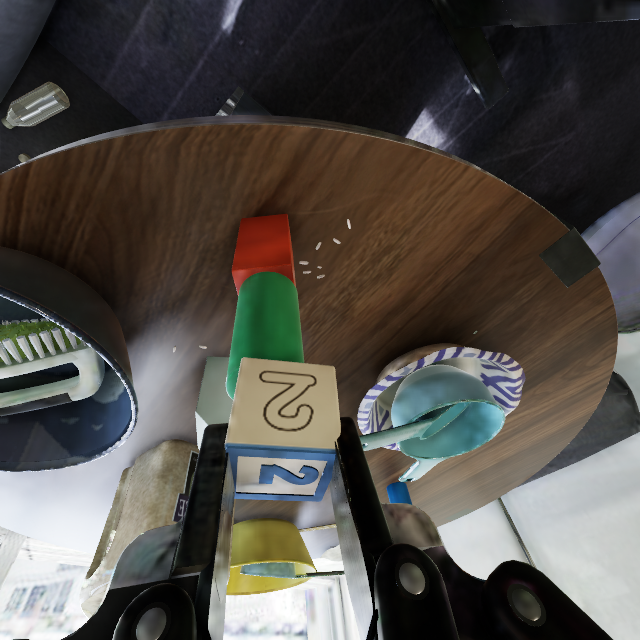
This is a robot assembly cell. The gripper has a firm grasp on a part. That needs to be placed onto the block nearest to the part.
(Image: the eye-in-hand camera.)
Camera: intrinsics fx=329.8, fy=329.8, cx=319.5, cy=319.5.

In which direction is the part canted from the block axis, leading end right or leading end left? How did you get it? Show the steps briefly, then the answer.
Leading end at [284, 389]
30 mm back along its center line: [279, 474]
If it were straight, that would be at [286, 474]
The difference has a component of 7.1 px left
At about 3.54 px/mm, that's 7.1 / 3.54 = 2.0 mm
Its rear end leans asin(2.0 / 30) = 4° that way, so its leading end points right
Answer: Right
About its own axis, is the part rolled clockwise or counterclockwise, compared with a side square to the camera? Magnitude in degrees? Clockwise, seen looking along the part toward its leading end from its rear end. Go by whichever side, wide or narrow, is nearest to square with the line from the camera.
Clockwise, 5 degrees
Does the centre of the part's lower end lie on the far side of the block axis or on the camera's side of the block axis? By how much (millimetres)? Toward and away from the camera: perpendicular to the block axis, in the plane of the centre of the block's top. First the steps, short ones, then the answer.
Leading end at [284, 389], block at [266, 389]
Gap along the axis ≈ 2.4 mm
Pushed straight on, it lands at [283, 384]
Its miss has a component of 4.6 px towards the camera
Scale that way ≈ 1.77 px/mm
Offset = 4.6 / 1.77 = 2.6 mm
Answer: Camera's side, 2.6 mm
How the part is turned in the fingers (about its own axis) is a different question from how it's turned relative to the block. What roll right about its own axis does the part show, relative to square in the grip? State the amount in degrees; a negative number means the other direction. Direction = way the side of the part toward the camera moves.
+6
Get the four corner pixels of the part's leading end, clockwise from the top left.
[241, 355], [335, 364], [318, 417], [238, 411]
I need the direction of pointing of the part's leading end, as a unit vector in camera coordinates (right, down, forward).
[-0.04, -0.64, 0.77]
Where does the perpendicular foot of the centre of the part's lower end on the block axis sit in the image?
[266, 394]
